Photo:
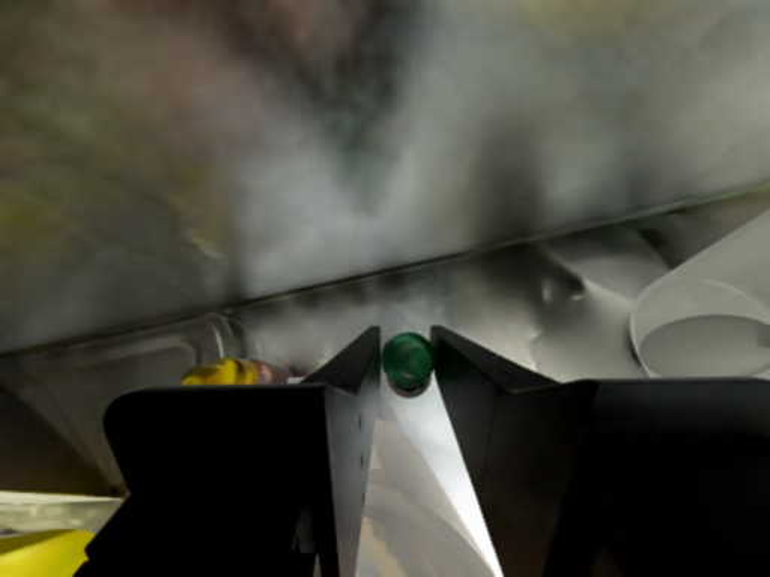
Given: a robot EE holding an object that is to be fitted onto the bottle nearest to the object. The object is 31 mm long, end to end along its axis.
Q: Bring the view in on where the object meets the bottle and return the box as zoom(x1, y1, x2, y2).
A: zoom(310, 280, 470, 440)
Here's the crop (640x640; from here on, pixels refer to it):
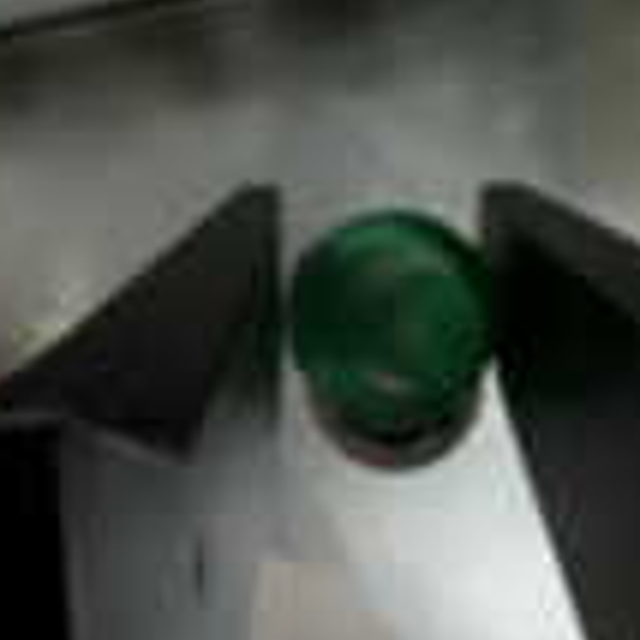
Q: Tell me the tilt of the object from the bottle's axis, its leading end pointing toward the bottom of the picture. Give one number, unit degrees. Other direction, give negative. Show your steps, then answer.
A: Leading end at [377, 310]
30 mm back along its center line: [412, 322]
If it were straight, that would be at [361, 275]
The difference has a component of 47.2 px toward the bottom of the picture
At about 13.21 px/mm, that's 47.2 / 13.21 = 3.6 mm
Its upper end leans asin(3.6 / 30) = 7° that way, so its leading end points toward the top of the picture
=> -7
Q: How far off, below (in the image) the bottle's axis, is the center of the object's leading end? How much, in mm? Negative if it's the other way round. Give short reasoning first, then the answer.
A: Leading end at [377, 310], bottle at [393, 370]
Gap along the axis ≈ 5.9 mm
Pushed straight on, it lands at [380, 314]
Its miss has a component of 56.0 px toward the top of the picture
Scale that way ≈ 9.5 px/mm
Offset = 56.0 / 9.5 = 5.9 mm
=> -5.9
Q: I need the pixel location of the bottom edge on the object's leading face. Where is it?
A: [379, 413]
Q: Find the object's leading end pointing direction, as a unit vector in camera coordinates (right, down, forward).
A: [-0.01, 0.22, 0.97]
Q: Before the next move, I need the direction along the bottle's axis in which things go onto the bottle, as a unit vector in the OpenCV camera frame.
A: [0.11, 0.34, 0.93]
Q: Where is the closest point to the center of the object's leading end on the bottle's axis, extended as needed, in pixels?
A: [392, 368]
